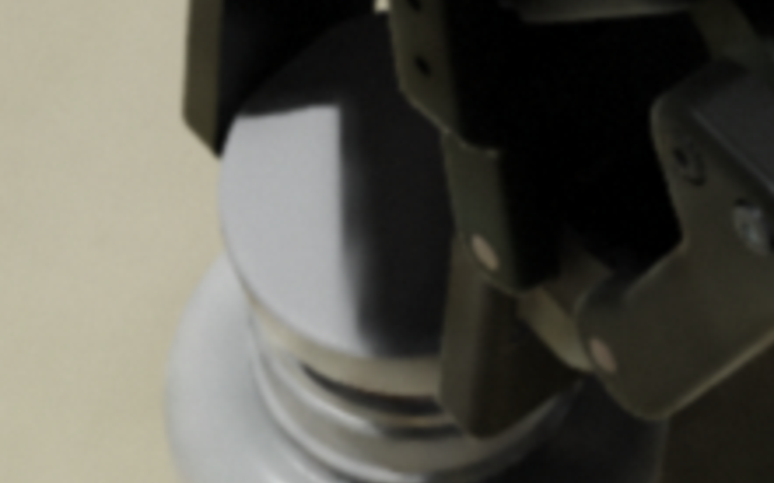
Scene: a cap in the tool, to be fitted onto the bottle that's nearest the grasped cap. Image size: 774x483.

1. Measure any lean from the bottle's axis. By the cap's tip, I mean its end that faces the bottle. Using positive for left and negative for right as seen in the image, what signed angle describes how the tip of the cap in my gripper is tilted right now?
-9°

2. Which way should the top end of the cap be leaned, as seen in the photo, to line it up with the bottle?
Right

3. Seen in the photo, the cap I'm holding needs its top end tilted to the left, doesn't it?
No

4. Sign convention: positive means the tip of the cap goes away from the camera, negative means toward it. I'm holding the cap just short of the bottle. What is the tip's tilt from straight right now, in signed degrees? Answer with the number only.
8

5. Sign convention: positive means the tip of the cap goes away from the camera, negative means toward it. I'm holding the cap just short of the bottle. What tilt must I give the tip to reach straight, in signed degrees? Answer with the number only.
-8
